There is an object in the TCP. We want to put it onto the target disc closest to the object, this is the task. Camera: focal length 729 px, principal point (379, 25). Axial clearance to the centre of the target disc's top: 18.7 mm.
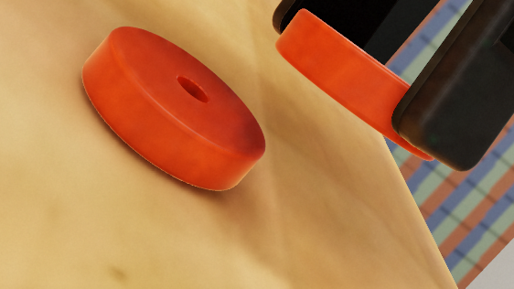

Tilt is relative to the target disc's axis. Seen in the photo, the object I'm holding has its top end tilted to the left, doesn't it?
Yes
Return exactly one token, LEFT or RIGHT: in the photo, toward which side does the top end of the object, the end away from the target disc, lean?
LEFT
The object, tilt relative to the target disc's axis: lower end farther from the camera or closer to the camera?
closer
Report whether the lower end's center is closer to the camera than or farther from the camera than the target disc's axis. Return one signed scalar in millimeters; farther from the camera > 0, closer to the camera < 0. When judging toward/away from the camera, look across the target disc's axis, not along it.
-2.2
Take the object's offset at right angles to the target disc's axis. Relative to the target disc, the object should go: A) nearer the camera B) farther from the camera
B
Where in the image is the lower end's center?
(352, 103)
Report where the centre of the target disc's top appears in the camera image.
(193, 88)
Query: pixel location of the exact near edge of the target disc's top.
(163, 108)
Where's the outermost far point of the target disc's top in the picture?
(217, 73)
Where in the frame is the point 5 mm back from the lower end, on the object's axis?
(367, 82)
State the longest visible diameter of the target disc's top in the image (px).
197 px
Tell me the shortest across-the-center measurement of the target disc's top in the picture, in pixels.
61 px
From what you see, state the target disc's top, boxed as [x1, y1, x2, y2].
[111, 24, 267, 156]
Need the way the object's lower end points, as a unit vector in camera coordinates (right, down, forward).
[-0.59, 0.81, -0.03]
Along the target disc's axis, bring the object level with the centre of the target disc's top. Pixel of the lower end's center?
(287, 175)
